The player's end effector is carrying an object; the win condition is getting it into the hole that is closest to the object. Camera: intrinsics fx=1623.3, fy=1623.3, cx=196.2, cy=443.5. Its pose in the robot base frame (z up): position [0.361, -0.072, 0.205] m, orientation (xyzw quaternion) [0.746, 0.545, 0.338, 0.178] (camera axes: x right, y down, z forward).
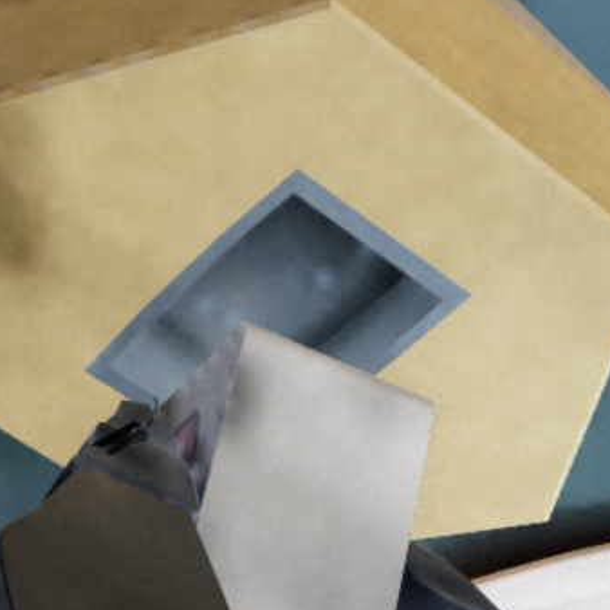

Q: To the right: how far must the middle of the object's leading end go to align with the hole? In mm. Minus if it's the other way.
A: -2.3

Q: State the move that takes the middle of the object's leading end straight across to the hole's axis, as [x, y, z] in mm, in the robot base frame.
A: [8.3, -4.3, -2.4]

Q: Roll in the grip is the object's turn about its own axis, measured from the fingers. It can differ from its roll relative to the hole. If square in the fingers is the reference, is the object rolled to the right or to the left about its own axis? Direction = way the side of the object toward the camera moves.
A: left

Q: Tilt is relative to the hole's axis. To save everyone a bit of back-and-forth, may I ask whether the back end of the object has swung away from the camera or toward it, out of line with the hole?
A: Away

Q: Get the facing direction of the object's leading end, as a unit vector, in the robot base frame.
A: [-0.26, 0.56, -0.79]

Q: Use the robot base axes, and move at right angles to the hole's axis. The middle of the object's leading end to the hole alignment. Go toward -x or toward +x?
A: +x

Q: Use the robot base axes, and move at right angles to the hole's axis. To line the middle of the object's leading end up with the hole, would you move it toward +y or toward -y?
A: -y

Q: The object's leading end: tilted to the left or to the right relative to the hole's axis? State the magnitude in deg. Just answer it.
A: right, 1°

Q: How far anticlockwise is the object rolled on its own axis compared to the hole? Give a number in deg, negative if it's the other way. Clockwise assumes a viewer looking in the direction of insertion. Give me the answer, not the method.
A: 10

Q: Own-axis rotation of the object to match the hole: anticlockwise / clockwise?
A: clockwise

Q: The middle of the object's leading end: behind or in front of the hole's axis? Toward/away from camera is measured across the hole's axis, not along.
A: in front

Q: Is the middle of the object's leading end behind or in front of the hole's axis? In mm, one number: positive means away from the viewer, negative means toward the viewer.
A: -9.4
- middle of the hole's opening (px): [267, 334]
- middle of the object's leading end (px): [268, 421]
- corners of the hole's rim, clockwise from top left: [103, 363], [289, 189], [446, 303], [249, 457]
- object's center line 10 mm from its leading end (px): [248, 503]
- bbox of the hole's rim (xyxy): [103, 189, 446, 457]
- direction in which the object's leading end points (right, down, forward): [0.23, -0.87, 0.44]
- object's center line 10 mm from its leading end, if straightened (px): [254, 489]
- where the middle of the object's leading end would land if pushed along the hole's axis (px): [298, 282]
